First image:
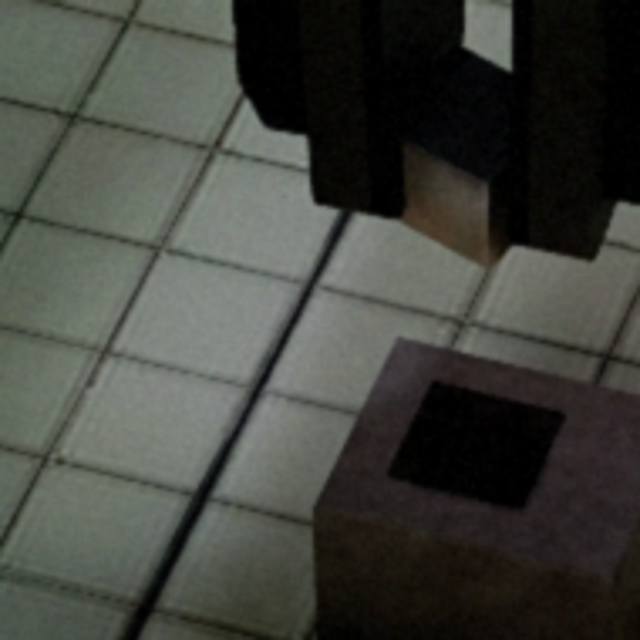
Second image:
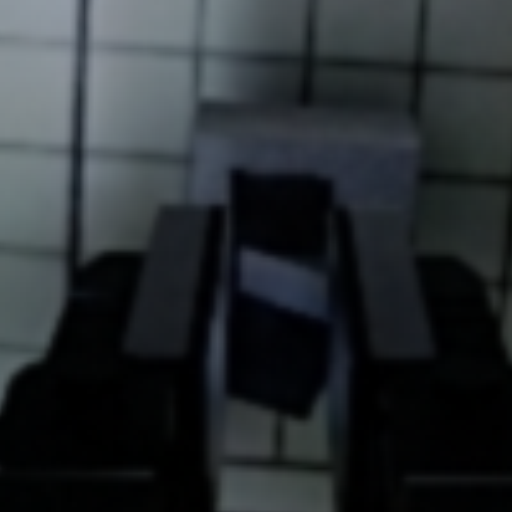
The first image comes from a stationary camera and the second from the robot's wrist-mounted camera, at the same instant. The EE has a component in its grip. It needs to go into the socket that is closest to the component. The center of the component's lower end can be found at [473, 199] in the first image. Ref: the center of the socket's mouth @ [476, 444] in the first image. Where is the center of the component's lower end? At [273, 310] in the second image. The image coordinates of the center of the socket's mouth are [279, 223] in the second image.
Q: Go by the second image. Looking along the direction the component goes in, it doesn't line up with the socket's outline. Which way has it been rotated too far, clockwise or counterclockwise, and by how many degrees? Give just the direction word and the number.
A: clockwise 17
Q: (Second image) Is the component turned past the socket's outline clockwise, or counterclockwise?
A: clockwise
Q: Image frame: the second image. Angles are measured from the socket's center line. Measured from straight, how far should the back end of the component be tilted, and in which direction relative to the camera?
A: 5°, toward the camera
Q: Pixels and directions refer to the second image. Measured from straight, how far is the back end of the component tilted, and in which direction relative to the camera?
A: 5°, away from the camera
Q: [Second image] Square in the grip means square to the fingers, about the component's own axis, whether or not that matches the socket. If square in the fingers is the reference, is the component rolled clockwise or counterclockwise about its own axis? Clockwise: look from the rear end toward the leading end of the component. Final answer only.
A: Clockwise
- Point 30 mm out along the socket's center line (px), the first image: [475, 190]
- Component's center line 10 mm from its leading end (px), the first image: [472, 117]
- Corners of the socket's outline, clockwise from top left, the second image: [231, 170], [335, 177], [327, 274], [224, 267]
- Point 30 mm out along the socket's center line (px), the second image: [275, 311]
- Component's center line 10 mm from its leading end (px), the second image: [273, 355]
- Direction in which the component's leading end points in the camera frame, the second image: [0.01, -0.28, 0.96]
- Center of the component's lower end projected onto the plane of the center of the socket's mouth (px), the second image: [278, 225]
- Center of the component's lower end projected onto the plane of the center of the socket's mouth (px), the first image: [474, 446]
